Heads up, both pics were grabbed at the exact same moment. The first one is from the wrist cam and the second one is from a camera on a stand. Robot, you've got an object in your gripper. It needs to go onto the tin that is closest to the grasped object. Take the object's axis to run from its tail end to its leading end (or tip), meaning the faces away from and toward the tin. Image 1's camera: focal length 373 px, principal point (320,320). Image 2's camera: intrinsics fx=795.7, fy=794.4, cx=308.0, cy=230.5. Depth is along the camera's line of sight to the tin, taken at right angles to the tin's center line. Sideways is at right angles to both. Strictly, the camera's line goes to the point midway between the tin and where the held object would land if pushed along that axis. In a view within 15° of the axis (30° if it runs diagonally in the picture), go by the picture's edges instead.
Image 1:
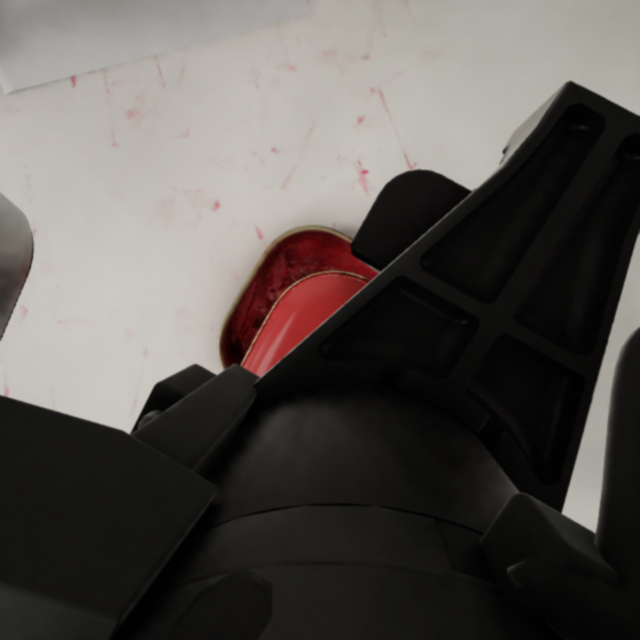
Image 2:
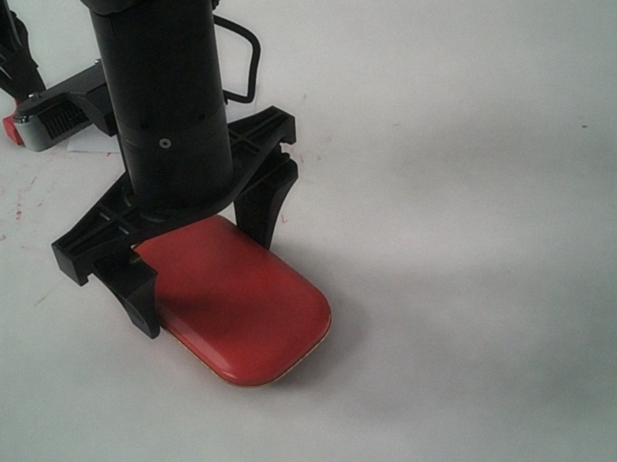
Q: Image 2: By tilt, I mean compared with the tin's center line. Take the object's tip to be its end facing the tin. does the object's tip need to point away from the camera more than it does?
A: no

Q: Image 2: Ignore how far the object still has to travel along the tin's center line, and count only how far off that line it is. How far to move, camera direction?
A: 22 mm away from the camera.

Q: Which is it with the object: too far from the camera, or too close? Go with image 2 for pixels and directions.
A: Too close to the camera, 22 mm.

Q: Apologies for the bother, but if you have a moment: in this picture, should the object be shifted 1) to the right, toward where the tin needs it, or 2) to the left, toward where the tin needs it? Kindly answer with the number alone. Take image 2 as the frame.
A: 2

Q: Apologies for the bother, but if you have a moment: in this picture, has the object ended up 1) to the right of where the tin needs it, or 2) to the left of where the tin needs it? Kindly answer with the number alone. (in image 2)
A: 1

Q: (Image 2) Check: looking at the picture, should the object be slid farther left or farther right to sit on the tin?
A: Farther left

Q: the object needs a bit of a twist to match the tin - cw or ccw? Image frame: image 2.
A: cw
